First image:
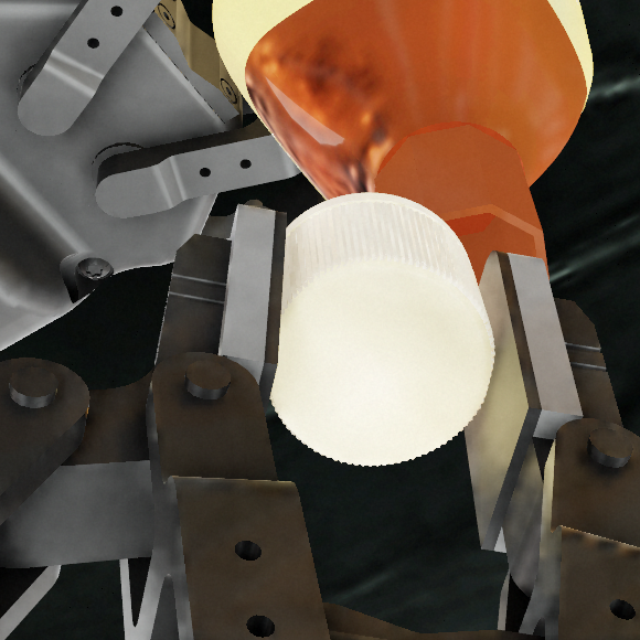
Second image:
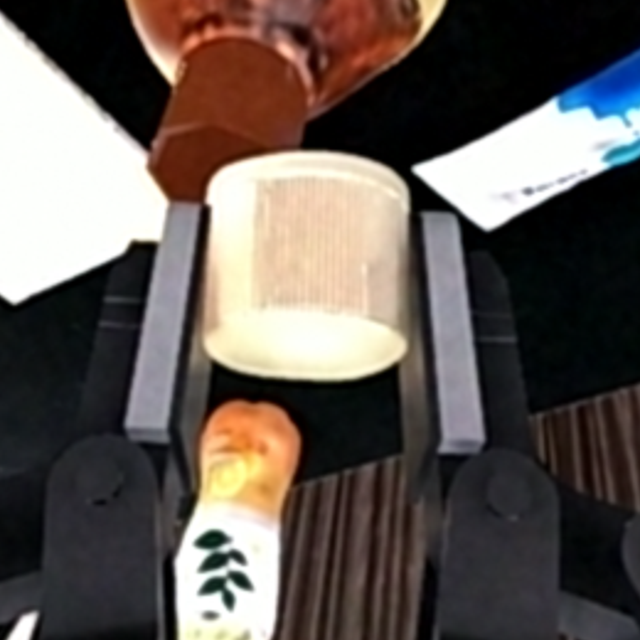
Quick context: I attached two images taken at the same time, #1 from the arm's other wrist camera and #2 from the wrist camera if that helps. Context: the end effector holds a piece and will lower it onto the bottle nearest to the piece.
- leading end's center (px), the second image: (308, 196)
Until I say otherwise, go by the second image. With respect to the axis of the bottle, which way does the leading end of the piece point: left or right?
left
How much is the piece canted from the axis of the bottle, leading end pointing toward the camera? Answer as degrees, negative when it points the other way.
15
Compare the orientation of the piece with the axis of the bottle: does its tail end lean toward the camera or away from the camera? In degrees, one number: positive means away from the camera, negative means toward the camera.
15
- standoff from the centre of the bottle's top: 4.7 mm
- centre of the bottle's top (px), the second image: (217, 175)
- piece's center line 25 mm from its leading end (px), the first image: (381, 367)
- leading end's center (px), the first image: (368, 291)
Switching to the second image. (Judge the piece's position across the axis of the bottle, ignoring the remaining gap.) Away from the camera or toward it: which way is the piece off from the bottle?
toward
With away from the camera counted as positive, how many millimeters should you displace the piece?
4.8 mm
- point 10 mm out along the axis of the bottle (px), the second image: (205, 219)
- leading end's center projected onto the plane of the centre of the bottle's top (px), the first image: (365, 271)
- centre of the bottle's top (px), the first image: (470, 271)
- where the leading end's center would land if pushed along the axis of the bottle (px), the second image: (312, 176)
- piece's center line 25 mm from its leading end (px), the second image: (304, 349)
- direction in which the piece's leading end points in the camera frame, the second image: [0.03, -0.89, 0.45]
